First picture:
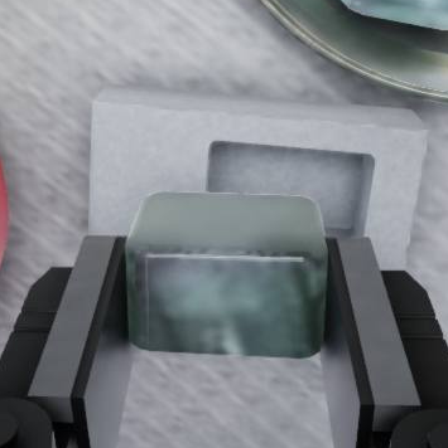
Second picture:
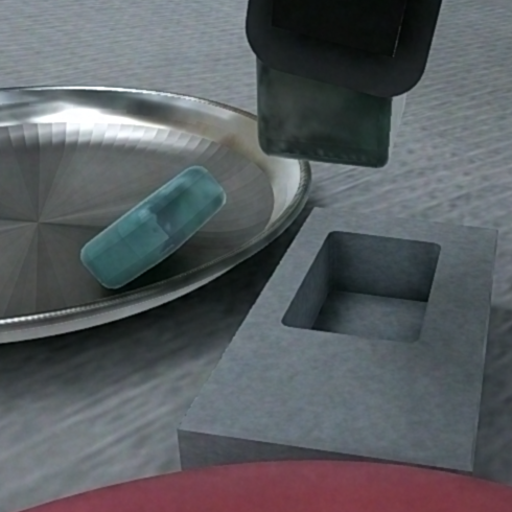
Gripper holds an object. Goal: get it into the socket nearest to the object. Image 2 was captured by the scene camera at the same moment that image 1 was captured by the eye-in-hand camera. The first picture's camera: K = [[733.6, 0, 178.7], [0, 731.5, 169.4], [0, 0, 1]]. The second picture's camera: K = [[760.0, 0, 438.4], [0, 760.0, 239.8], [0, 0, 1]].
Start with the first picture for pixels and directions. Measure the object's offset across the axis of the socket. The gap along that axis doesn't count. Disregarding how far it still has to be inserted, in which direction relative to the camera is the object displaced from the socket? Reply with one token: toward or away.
toward

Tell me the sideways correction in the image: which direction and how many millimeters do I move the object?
Right, 11.5 mm

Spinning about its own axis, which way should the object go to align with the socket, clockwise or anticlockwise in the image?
It should go clockwise.

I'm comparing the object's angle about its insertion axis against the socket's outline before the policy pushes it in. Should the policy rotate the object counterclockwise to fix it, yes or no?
No.

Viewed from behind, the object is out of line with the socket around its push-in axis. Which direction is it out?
Counterclockwise
